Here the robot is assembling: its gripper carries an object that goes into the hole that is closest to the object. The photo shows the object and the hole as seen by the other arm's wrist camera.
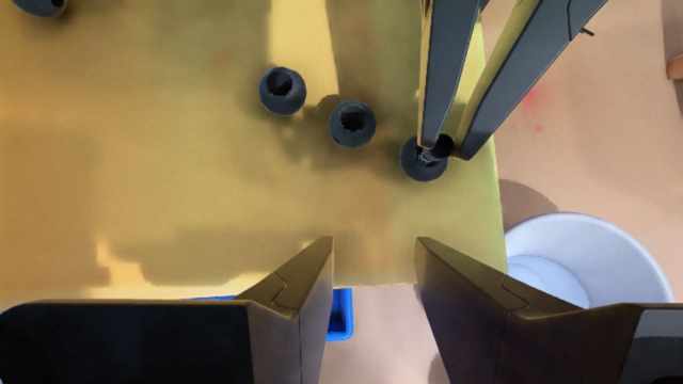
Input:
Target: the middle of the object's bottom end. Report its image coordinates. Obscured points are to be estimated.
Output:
(434, 149)
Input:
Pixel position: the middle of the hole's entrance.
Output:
(429, 153)
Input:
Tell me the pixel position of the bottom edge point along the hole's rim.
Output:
(429, 166)
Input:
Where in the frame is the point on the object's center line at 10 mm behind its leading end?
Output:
(439, 147)
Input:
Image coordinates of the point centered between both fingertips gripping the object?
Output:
(443, 153)
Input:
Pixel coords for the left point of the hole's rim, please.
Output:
(416, 153)
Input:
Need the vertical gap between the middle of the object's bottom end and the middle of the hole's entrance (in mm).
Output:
5
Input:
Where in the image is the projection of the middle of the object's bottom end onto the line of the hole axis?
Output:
(433, 150)
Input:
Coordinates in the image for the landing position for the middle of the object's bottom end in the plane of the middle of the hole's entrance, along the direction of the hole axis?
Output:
(430, 152)
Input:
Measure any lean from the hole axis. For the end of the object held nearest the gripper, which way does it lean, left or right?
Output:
left
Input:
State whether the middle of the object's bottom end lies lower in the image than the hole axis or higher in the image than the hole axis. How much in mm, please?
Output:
0 mm
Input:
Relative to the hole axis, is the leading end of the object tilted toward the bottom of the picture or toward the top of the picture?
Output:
Up
